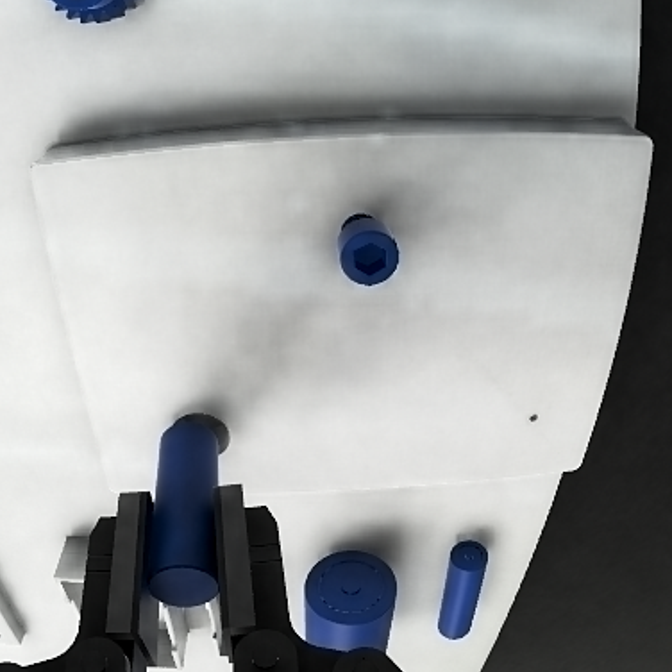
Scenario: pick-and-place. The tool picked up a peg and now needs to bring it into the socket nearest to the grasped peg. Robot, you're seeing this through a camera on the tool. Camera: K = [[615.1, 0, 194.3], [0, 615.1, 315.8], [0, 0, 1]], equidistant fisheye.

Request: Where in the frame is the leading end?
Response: (189, 443)
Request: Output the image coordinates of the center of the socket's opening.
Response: (200, 437)
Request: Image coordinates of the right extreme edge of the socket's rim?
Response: (229, 441)
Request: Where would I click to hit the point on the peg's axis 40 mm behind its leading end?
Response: (184, 556)
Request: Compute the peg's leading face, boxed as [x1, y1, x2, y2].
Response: [160, 421, 218, 464]
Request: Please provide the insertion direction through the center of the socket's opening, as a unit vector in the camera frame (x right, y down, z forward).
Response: [0.11, -0.49, 0.86]
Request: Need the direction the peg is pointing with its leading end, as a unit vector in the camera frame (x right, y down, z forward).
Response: [0.02, -0.48, 0.87]
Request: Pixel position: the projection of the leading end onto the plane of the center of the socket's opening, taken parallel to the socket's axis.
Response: (190, 434)
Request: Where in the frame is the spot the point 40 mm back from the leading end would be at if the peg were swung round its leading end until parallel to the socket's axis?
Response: (168, 557)
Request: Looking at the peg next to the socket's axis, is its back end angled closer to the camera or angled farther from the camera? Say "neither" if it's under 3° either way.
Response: neither
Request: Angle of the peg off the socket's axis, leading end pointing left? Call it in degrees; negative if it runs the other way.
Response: 5
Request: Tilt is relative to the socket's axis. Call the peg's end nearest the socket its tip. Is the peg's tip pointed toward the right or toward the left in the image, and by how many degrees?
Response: Toward the left, 5°
